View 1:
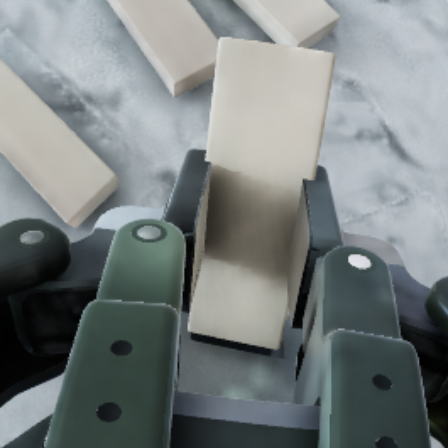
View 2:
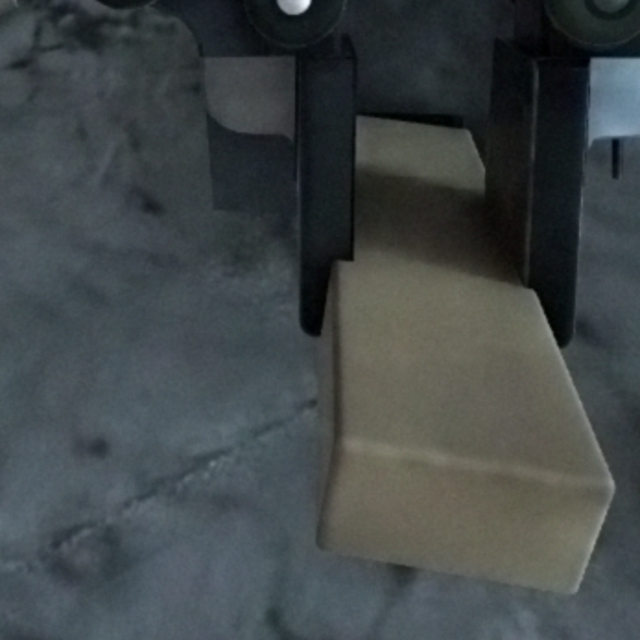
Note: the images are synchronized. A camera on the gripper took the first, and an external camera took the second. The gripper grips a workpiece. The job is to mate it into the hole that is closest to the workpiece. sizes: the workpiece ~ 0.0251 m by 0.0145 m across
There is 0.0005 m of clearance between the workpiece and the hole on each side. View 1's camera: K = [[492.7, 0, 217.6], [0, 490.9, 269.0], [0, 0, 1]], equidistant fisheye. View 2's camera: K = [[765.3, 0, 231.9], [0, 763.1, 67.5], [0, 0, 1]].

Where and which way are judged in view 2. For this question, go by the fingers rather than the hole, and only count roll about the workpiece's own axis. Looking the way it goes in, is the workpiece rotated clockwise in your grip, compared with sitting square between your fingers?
Yes
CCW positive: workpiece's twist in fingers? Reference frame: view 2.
-8°
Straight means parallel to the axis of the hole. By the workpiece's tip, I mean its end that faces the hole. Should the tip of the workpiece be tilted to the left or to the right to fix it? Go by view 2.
The tip should be tilted to the right.
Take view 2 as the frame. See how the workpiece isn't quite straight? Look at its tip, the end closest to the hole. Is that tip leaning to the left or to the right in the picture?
Left
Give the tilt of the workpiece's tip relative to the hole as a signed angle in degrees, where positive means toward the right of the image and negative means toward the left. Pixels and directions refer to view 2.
-6°
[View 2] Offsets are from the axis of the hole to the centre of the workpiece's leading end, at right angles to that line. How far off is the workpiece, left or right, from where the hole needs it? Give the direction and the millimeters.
1 mm right
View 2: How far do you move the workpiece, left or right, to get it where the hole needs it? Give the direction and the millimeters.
1 mm left
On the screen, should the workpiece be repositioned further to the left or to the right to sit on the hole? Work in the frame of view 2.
It should be repositioned further to the left.
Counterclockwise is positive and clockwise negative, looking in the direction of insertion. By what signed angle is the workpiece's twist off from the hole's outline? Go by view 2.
-9°
